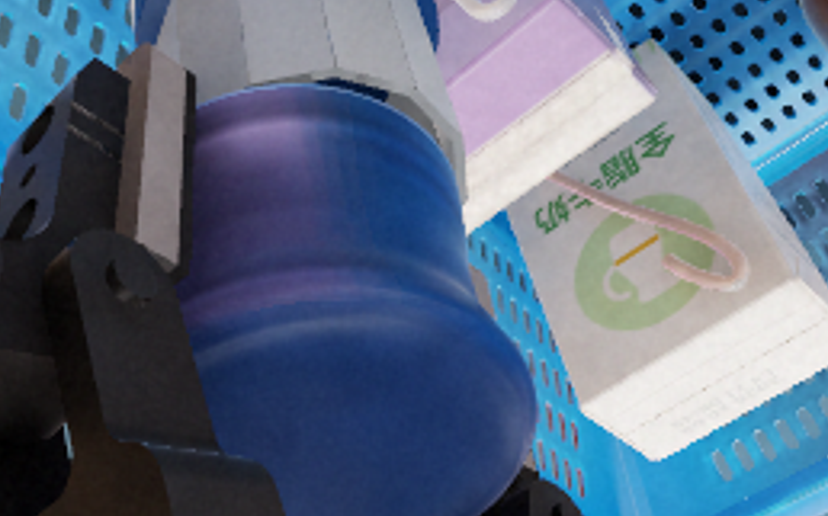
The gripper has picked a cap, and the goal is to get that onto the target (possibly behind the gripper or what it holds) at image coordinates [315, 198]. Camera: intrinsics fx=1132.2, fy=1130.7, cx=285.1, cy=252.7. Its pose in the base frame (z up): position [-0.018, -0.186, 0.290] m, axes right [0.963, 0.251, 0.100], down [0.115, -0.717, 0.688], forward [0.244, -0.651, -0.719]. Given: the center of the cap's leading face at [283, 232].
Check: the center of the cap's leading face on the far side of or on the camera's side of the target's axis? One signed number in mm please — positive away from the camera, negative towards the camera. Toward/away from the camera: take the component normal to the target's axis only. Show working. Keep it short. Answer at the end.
Leading end at [283, 232], target at [315, 198]
Gap along the axis ≈ 2.1 mm
Pushed straight on, it lands at [281, 221]
Its miss has a component of 17.7 px away from the camera
Scale that way ≈ 5.63 px/mm
Offset = 17.7 / 5.63 = 3.1 mm
Final answer: 3.1
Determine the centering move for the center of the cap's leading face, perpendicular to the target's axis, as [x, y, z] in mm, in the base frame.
[3.4, 4.8, 0.0]
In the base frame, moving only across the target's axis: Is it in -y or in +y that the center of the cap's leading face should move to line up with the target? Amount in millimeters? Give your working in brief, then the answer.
Move right ≈ 4.9 mm, along [0.93, 0.38, 0.00]
Move away from the camera ≈ -3.1 mm, along [0.38, -0.93, 0.00]
y: 4.9 × 0.38 + -3.1 × -0.93 = 4.7 mm
Final answer: 4.7 mm +y
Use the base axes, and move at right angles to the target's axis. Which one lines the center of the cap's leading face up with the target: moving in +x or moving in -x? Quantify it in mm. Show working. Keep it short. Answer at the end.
Move right ≈ 4.9 mm, along [0.93, 0.38, 0.00]
Move away from the camera ≈ -3.1 mm, along [0.38, -0.93, 0.00]
x: 4.9 × 0.93 + -3.1 × 0.38 = 3.4 mm
Final answer: 3.4 mm +x
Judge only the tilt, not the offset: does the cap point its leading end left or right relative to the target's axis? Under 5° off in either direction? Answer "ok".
ok
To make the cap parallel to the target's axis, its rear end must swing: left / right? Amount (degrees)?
1° right
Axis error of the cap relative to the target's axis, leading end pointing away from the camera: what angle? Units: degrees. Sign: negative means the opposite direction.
1
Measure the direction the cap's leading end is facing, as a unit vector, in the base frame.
[0.01, -0.01, -1.00]
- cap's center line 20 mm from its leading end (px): [298, 344]
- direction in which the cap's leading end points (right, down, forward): [-0.09, -0.68, 0.73]
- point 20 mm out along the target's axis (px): [336, 308]
